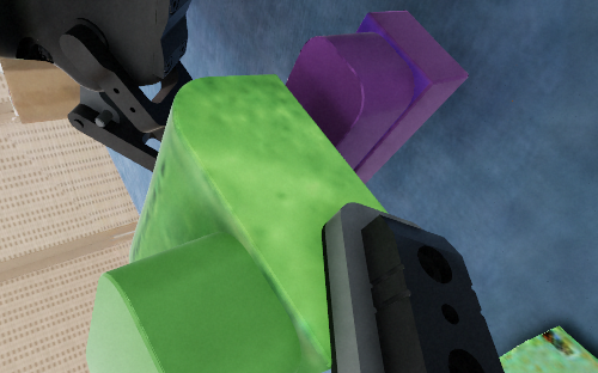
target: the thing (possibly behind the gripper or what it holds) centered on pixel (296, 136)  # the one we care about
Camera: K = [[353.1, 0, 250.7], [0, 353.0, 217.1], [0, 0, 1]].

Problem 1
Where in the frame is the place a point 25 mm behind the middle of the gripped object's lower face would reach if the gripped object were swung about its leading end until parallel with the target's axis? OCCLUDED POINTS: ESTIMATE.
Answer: (213, 259)
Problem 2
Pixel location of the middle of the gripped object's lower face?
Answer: (286, 230)
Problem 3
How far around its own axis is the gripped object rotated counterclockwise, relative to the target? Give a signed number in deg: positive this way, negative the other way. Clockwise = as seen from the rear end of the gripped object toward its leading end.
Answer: 1
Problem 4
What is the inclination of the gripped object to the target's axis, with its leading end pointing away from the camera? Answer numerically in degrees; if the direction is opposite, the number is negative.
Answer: 9
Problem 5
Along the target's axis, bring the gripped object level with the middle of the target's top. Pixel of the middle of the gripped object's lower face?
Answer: (329, 213)
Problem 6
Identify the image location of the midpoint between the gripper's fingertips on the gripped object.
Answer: (291, 296)
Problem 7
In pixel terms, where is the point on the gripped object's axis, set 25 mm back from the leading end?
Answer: (220, 258)
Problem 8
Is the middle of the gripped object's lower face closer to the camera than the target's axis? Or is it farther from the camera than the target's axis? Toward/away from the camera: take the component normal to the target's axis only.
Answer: Closer
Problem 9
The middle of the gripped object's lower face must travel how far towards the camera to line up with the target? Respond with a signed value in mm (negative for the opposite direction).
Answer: -5
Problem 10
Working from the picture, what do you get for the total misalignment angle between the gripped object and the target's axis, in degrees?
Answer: 9
